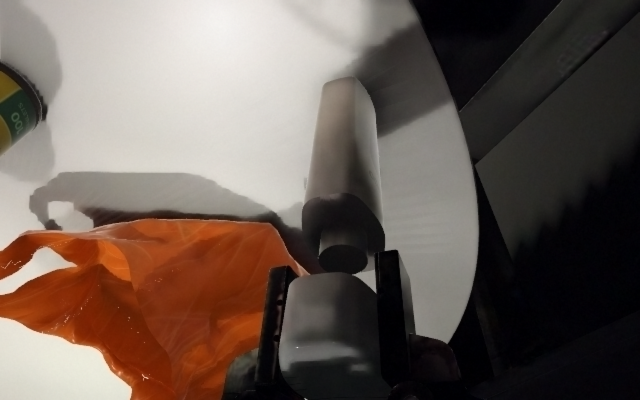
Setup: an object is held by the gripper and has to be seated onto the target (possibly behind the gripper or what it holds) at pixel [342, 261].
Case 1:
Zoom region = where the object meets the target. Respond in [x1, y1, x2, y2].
[180, 140, 440, 400]
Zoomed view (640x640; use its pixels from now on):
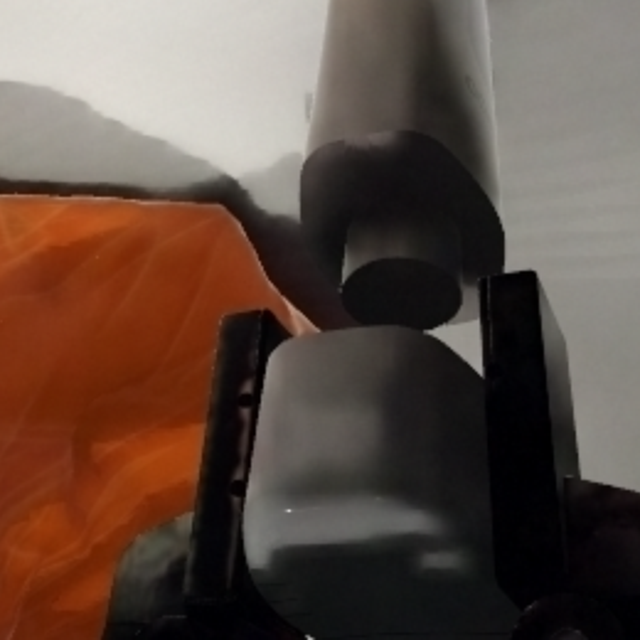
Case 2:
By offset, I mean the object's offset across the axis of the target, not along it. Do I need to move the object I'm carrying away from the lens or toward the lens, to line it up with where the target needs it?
I need to move it away from the lens.
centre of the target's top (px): (401, 298)
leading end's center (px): (395, 432)
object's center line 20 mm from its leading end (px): (386, 589)
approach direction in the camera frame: [0.08, -0.67, 0.74]
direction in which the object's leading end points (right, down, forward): [0.09, -0.68, 0.73]
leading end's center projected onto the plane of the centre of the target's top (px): (402, 291)
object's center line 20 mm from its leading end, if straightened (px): (387, 587)
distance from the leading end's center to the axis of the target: 1.6 mm
